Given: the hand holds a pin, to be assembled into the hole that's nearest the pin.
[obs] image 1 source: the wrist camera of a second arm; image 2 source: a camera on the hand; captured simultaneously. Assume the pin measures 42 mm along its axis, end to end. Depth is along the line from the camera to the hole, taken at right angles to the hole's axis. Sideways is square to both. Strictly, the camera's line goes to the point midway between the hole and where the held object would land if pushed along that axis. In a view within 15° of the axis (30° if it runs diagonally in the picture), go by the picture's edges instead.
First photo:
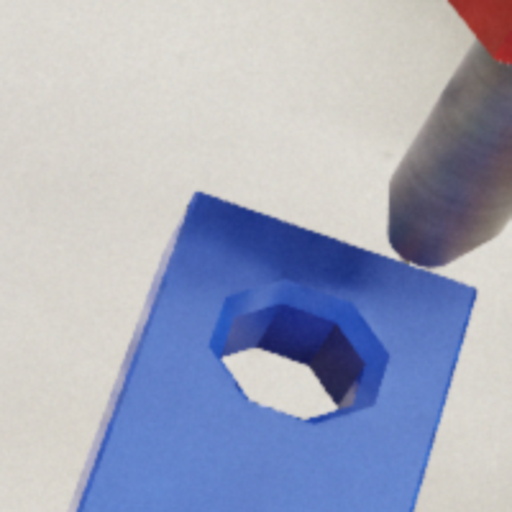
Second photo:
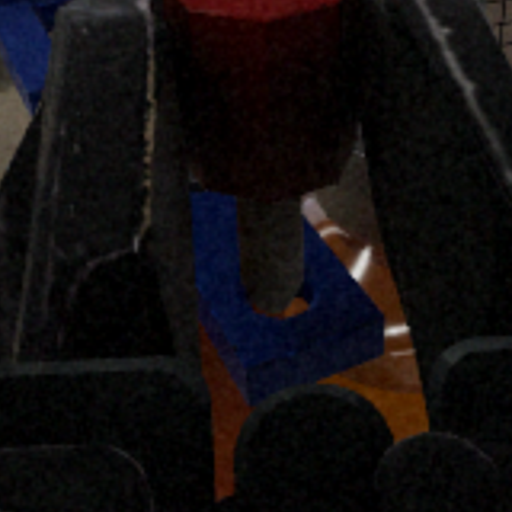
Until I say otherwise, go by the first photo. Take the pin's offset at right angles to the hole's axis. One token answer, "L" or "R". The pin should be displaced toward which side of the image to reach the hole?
L
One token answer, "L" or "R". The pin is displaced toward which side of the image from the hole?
R
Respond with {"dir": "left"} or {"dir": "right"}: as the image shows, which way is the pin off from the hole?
{"dir": "right"}
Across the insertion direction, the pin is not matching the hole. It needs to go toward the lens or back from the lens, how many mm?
Toward the lens, 7.1 mm.
